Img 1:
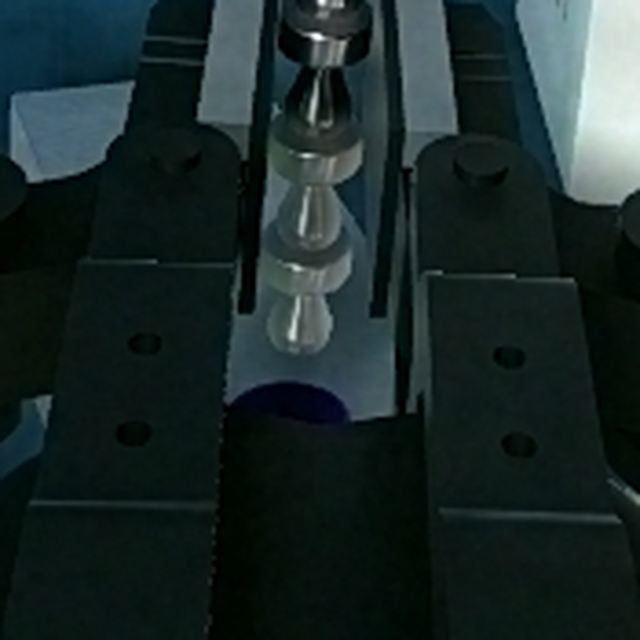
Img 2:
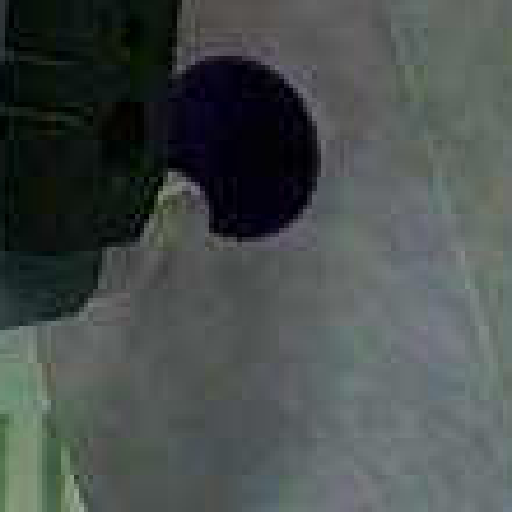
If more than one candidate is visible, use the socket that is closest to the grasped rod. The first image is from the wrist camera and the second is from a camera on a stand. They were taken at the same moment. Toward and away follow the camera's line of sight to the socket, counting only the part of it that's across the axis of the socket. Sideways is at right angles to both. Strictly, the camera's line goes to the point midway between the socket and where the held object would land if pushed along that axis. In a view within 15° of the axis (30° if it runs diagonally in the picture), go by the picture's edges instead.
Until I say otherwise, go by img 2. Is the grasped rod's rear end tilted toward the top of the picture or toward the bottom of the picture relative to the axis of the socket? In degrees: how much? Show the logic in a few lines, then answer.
Leading end at (178, 214)
10 mm back along its center line: (116, 223)
If it were straight, that would be at (116, 240)
The difference has a component of 16.2 px toward the top of the picture
At about 12.76 px/mm, that's 16.2 / 12.76 = 1.3 mm
Its rear end leans asin(1.3 / 10) = 7° that way, so its leading end points toward the bottom of the picture
=> up, 7°
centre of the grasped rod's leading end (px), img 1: (298, 341)
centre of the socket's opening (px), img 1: (288, 418)
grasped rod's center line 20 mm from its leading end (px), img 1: (309, 207)
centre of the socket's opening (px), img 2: (236, 148)
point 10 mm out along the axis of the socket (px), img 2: (176, 174)
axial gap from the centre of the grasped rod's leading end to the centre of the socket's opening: 8.4 mm
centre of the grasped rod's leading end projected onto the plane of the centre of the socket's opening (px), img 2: (228, 192)
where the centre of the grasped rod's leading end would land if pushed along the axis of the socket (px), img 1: (294, 400)
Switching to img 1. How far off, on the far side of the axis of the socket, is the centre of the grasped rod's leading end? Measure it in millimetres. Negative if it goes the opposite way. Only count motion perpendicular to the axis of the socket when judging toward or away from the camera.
3.7
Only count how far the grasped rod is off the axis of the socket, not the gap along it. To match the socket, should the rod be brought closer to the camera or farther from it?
Closer
